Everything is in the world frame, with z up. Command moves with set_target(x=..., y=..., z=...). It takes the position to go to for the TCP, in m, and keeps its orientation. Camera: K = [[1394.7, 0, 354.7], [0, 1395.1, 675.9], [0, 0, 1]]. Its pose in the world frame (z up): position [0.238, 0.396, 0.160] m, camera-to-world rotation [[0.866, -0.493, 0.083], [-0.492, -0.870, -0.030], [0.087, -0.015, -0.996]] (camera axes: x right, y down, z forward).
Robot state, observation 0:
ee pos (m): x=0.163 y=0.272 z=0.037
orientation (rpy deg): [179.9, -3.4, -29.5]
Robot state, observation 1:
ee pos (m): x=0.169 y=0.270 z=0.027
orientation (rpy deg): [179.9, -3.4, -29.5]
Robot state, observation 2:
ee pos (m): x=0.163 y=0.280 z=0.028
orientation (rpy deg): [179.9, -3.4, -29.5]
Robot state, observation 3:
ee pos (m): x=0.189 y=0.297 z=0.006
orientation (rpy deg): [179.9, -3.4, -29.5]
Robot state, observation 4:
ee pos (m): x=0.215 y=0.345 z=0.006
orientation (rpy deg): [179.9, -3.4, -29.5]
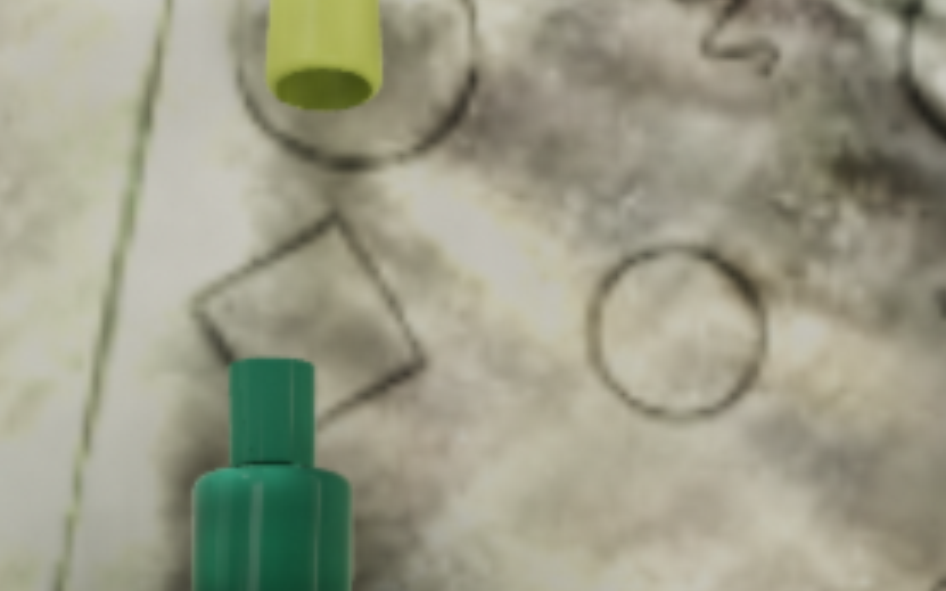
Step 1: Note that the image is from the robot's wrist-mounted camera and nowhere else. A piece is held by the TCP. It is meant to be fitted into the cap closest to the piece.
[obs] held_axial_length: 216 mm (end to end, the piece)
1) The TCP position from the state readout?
x=0.215 y=0.345 z=0.006
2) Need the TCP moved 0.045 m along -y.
set_target(x=0.215, y=0.300, z=0.006)
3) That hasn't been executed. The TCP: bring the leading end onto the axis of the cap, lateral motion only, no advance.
set_target(x=0.219, y=0.342, z=0.004)
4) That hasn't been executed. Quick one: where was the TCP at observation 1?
x=0.169 y=0.270 z=0.027
